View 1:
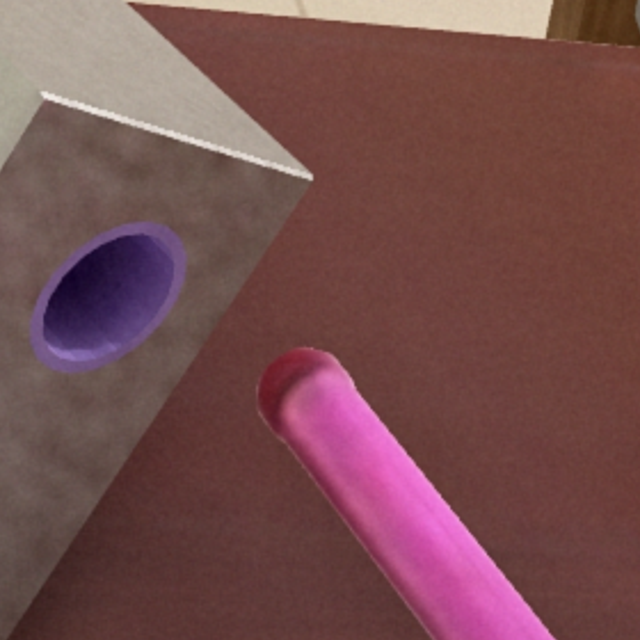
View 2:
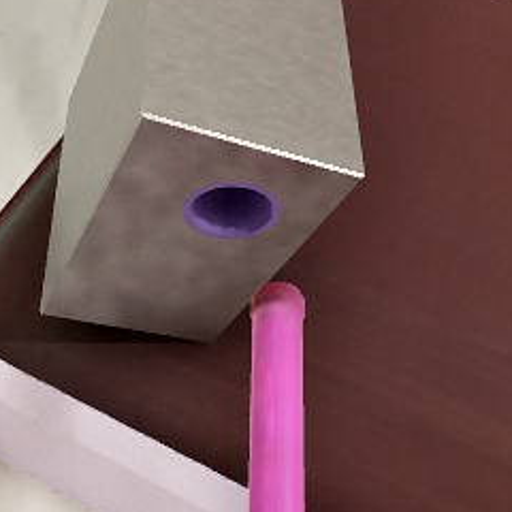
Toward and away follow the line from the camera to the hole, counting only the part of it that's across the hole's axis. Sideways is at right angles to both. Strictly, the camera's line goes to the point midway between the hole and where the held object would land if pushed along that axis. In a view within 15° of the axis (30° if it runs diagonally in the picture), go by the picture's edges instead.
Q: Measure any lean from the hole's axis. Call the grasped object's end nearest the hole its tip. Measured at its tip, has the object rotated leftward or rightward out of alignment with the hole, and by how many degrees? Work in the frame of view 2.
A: Rightward, 3°
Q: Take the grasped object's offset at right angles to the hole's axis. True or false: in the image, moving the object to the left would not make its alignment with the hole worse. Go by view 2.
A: True
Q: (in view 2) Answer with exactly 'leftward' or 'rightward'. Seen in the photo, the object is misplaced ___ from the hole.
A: rightward
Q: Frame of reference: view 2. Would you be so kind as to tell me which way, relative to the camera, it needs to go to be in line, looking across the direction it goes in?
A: Away from the camera
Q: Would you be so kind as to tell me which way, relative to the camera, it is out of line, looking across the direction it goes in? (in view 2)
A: Toward the camera
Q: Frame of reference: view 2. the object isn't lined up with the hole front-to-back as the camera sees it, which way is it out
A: forward, toward the camera
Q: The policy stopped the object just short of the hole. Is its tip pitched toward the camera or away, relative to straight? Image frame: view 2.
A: Its tip is pitched toward the camera.
